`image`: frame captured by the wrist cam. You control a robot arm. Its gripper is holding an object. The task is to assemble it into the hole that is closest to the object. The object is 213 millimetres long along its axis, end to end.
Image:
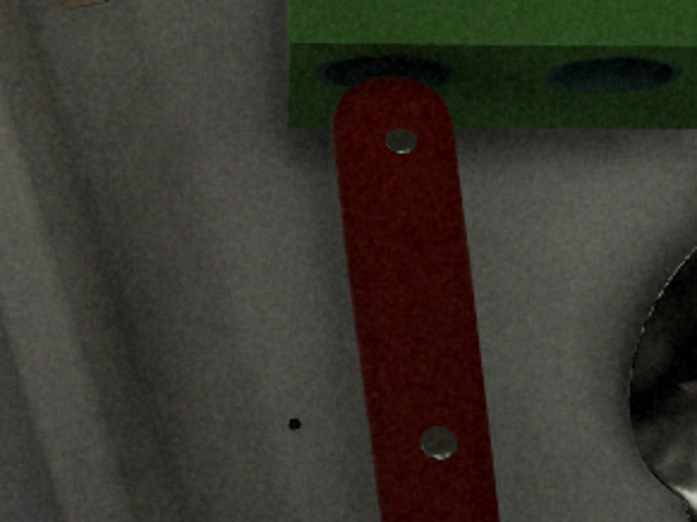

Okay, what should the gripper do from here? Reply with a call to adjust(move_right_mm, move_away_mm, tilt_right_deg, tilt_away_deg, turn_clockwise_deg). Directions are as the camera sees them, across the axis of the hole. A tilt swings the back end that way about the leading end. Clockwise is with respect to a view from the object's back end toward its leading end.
adjust(0.0, 3.9, -4, 19, 0)
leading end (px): [386, 82]
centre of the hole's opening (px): [386, 73]
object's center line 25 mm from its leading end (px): [401, 208]
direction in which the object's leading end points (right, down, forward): [-0.11, -0.77, 0.63]
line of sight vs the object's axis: 48°
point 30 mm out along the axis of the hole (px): [391, 252]
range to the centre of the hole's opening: 24.7 cm
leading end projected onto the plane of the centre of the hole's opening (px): [385, 63]
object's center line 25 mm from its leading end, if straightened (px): [390, 234]
